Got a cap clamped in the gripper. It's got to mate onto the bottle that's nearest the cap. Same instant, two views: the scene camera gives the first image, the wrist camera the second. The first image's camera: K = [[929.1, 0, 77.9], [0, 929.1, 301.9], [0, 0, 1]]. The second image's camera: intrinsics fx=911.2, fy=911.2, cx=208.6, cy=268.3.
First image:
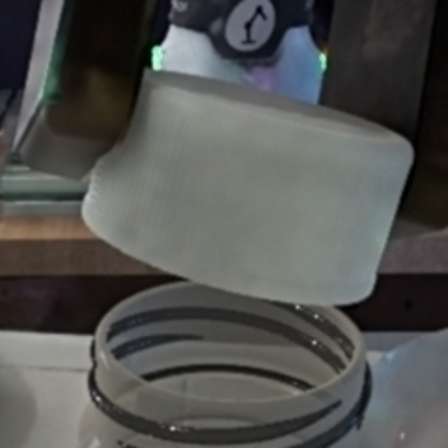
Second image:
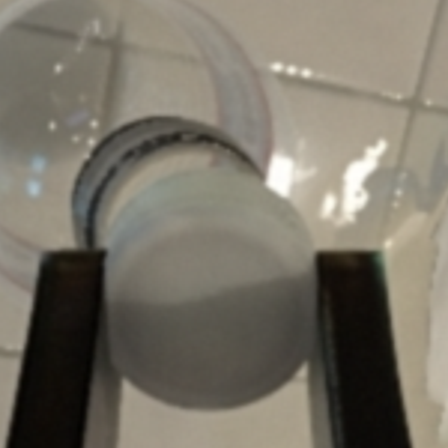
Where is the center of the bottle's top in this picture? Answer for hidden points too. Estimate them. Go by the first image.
(228, 333)
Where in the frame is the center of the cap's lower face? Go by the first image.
(224, 247)
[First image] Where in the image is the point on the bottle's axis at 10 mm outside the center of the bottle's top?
(232, 229)
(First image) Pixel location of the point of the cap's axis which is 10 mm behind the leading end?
(256, 136)
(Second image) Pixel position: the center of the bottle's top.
(190, 238)
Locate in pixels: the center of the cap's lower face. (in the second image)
(208, 269)
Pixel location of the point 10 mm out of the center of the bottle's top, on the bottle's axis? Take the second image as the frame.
(211, 261)
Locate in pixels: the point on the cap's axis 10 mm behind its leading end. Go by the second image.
(208, 304)
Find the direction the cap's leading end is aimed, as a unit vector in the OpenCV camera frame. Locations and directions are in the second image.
[0.00, -0.39, 0.92]
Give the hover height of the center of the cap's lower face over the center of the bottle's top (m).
0.0076
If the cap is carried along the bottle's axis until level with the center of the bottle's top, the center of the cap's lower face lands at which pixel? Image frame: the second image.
(193, 251)
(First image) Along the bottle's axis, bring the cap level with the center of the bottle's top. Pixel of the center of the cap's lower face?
(221, 324)
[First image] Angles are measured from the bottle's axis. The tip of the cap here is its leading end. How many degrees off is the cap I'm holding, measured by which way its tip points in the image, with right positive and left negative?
-13°
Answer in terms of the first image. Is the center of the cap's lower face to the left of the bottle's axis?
Yes
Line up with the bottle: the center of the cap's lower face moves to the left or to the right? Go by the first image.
Right
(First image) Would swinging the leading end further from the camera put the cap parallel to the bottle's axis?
Yes
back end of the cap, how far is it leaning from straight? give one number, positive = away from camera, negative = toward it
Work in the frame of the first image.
+8°
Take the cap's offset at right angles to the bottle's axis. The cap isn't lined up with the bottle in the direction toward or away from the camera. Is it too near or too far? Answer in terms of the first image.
Too far
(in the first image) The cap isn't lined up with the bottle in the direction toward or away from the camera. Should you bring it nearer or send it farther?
Nearer
